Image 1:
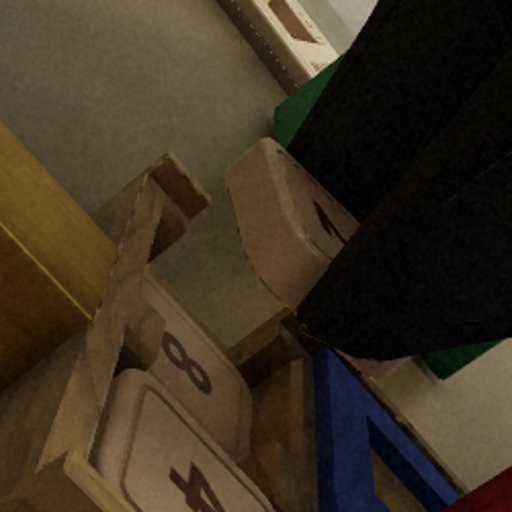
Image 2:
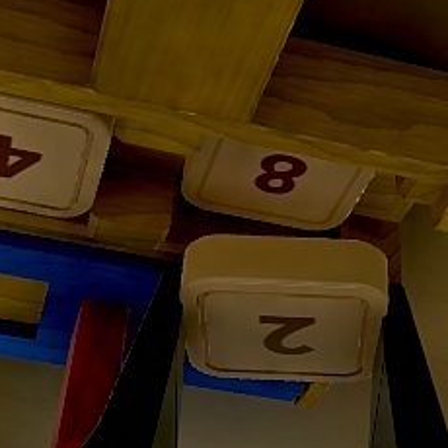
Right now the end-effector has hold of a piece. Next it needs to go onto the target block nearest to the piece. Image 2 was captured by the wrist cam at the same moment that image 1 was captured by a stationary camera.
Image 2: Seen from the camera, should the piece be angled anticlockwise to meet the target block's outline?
No
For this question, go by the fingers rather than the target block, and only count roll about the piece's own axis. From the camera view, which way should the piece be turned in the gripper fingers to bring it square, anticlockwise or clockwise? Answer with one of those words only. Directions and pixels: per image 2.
clockwise
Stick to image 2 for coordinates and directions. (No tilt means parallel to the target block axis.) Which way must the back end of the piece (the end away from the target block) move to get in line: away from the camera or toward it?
Away from the camera
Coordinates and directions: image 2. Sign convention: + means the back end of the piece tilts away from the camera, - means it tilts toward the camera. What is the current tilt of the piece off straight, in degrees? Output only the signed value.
-1.8
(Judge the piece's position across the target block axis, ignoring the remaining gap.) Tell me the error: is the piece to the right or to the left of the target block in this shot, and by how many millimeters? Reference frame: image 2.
To the right, 1.7 millimeters
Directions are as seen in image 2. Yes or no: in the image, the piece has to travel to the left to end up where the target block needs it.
Yes
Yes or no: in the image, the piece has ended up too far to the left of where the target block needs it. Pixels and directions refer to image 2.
No
